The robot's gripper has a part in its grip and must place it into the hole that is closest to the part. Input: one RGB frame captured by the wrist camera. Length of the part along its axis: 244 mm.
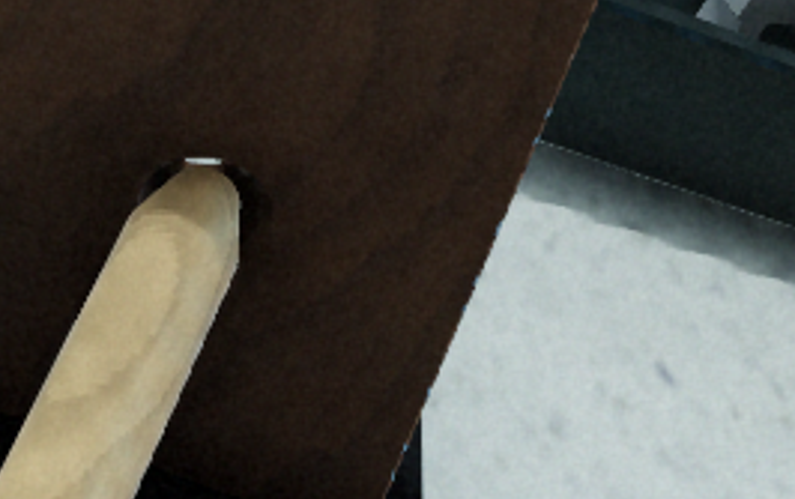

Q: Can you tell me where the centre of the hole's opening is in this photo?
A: (200, 213)

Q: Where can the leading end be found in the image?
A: (204, 196)

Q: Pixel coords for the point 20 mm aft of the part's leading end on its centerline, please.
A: (120, 371)

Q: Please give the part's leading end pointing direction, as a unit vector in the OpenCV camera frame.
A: [0.27, -0.52, 0.81]

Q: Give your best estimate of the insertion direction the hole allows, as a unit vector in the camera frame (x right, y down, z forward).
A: [0.04, -0.59, 0.80]

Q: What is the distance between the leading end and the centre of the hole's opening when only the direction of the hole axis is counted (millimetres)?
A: 2

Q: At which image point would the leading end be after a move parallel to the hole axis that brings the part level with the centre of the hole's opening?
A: (205, 178)

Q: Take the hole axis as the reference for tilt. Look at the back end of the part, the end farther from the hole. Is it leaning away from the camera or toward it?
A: Toward it

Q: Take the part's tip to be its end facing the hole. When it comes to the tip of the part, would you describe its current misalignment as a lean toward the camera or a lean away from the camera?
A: Away

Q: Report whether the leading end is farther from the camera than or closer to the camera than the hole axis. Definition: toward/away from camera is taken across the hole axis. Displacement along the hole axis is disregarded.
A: Closer

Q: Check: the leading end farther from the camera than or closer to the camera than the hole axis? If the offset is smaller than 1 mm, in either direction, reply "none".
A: Closer

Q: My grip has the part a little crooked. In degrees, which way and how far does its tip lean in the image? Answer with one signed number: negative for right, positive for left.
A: -13°
